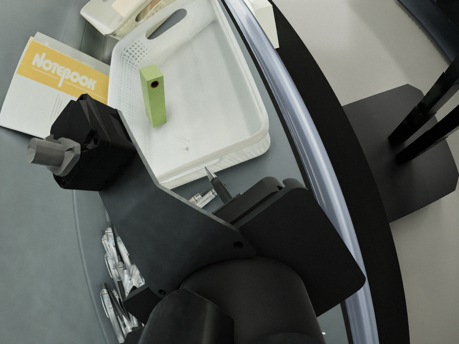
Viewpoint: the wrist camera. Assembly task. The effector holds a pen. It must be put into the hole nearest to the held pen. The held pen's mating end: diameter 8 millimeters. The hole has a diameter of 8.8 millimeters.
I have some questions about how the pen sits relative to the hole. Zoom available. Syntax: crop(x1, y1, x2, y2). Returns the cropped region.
crop(90, 20, 280, 210)
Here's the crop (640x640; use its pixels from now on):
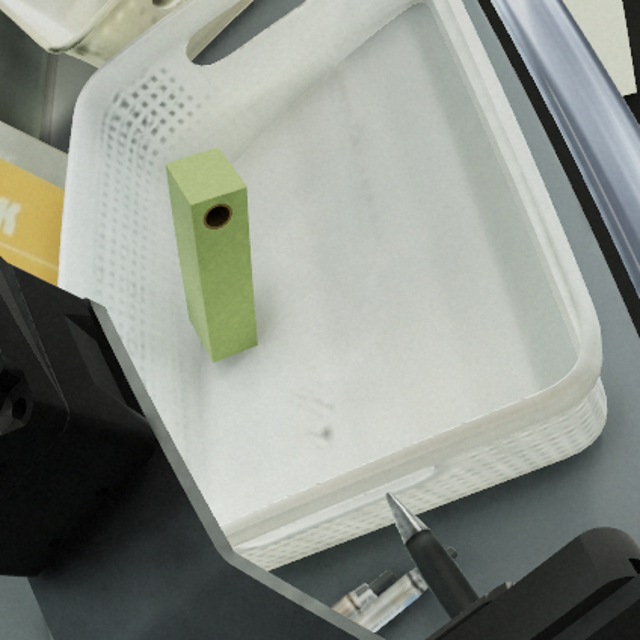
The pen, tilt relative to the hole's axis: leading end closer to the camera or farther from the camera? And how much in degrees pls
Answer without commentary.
1 deg closer
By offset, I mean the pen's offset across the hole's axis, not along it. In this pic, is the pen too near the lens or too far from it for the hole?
Too far
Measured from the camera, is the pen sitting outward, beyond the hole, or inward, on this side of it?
Outward
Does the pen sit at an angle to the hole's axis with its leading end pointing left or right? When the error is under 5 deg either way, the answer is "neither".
neither
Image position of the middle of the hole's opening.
(217, 216)
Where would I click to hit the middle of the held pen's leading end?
(387, 493)
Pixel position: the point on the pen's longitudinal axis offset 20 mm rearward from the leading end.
(428, 553)
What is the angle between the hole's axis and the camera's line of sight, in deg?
41
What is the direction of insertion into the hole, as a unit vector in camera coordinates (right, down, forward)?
[-0.54, -0.76, 0.34]
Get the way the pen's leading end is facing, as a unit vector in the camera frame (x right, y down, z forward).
[-0.55, -0.77, 0.33]
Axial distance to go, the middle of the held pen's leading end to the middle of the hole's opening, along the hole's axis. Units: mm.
124.2 mm
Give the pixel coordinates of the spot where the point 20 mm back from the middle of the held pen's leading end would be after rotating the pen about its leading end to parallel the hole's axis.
(427, 553)
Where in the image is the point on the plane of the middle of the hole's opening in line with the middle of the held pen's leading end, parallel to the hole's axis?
(212, 224)
